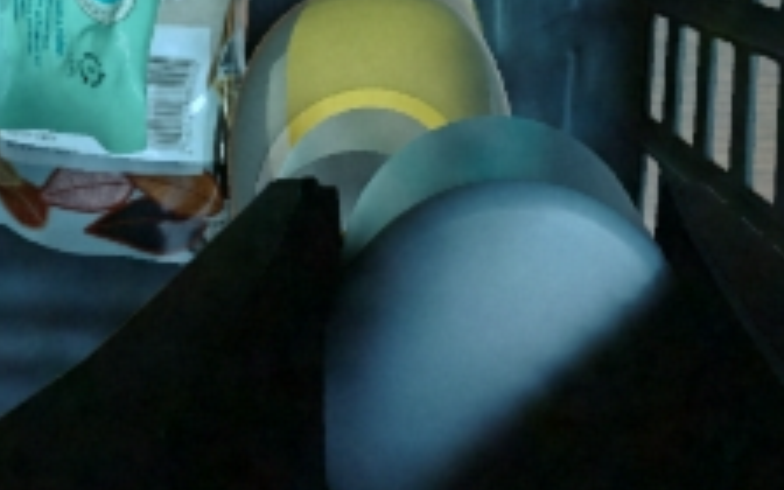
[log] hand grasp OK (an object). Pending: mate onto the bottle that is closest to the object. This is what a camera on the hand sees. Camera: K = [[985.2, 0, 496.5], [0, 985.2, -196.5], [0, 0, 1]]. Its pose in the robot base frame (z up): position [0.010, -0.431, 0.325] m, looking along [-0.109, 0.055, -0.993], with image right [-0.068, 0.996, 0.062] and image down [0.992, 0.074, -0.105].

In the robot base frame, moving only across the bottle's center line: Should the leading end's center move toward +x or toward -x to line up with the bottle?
+x

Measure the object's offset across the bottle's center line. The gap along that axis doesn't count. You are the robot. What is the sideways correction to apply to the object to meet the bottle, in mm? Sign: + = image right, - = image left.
-15.6 mm

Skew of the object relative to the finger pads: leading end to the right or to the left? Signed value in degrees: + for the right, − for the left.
-1

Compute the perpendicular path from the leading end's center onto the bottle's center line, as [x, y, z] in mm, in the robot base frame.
[6.0, -15.5, 0.0]

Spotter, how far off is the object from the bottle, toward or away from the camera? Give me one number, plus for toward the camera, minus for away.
+5.6 mm

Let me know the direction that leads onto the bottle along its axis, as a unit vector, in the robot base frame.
[0.00, 0.00, -1.00]

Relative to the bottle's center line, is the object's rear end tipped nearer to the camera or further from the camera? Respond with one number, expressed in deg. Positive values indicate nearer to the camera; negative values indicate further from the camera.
1

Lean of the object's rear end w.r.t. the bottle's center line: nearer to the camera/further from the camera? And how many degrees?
nearer, 1 degree
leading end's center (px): (494, 275)
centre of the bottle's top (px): (354, 263)
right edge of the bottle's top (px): (463, 265)
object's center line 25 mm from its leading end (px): (509, 388)
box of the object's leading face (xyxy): [338, 115, 648, 442]
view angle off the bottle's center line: 19 degrees
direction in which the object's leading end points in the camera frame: [-0.05, 0.12, 0.99]
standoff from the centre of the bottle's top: 18.9 mm
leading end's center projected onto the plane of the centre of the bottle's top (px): (485, 218)
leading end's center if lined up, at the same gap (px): (339, 330)
